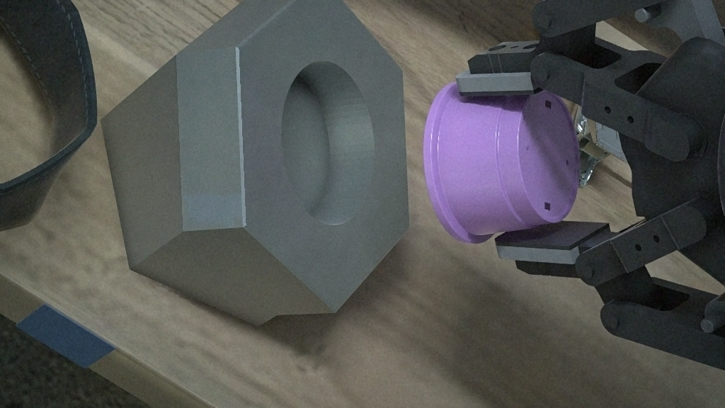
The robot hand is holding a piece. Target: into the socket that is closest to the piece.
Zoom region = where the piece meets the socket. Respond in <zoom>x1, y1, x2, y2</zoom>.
<zoom>260, 0, 660, 400</zoom>
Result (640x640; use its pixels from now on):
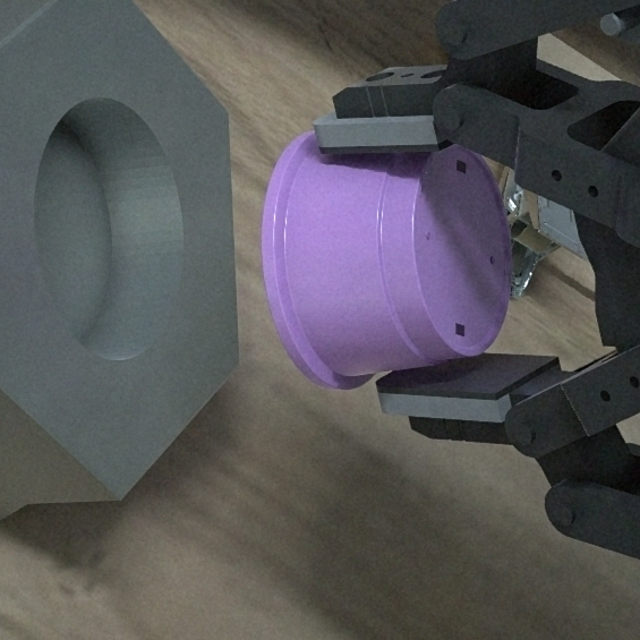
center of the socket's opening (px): [111, 228]
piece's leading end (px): [327, 260]
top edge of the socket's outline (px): [99, 97]
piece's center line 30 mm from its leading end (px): [447, 249]
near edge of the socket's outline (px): [34, 234]
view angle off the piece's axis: 61°
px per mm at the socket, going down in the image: 4.4
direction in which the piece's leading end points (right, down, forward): [-0.84, 0.07, 0.53]
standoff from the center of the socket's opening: 49 mm
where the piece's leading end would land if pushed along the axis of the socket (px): [144, 276]

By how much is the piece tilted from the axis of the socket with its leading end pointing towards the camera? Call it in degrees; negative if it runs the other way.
1

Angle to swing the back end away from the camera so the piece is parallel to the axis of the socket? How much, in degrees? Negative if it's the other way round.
-1

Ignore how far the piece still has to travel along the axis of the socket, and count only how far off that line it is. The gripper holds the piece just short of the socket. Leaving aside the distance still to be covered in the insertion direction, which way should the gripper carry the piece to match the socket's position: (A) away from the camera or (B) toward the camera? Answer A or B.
B

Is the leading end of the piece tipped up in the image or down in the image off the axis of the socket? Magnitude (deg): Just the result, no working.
0°
